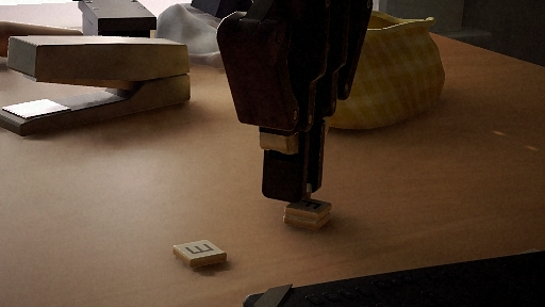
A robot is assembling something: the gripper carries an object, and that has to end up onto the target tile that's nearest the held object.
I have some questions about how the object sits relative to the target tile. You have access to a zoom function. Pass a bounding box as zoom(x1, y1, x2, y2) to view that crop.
zoom(240, 130, 360, 250)
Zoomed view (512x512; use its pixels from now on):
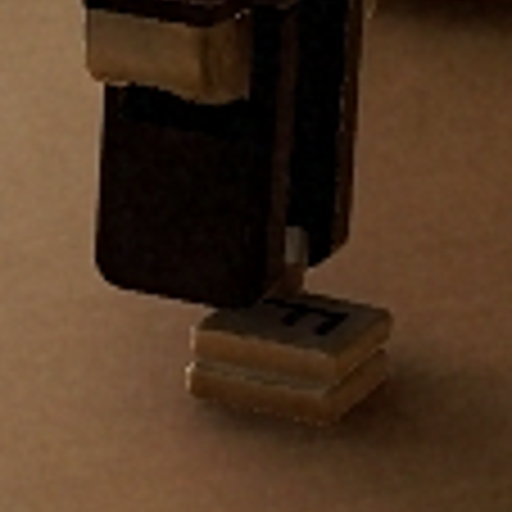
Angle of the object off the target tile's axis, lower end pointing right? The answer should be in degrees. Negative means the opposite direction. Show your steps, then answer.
Lower end at (228, 270)
10 mm back along its center line: (230, 190)
If it were straight, that would be at (233, 191)
The difference has a component of 3.3 px left
At about 8.4 px/mm, that's 3.3 / 8.4 = 0.4 mm
Its top leans asin(0.4 / 10) = 2° that way, so its lower end points right
Answer: 2
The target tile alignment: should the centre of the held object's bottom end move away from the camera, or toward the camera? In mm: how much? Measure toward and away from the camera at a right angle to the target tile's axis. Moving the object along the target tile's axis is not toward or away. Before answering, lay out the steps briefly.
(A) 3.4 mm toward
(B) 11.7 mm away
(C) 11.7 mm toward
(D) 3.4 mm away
Lower end at (228, 270), target tile at (293, 316)
Gap along the axis ≈ 1.0 mm
Pushed straight on, it lands at (228, 277)
Its miss has a component of 34.1 px away from the camera
Scale that way ≈ 2.91 px/mm
Offset = 34.1 / 2.91 = 11.7 mm
Answer: C
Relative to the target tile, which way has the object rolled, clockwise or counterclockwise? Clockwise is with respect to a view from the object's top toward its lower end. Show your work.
Across its lower end, its midline runs from (150, 267) to (306, 273)
Matched to the target tile, that would run from (157, 258) to (300, 281)
So it's rolled about 20° counterclockwise
Answer: Counterclockwise
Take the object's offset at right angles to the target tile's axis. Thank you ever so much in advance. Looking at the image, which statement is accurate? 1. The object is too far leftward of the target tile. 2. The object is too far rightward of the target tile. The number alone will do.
1
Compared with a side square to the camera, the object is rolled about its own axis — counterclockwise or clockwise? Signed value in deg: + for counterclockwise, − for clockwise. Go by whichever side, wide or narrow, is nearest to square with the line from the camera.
-4
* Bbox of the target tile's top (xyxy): [187, 277, 397, 356]
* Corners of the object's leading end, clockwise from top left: (157, 242), (310, 249), (302, 298), (143, 292)
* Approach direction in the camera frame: [-0.05, 0.95, 0.31]
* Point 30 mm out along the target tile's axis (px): (309, 72)
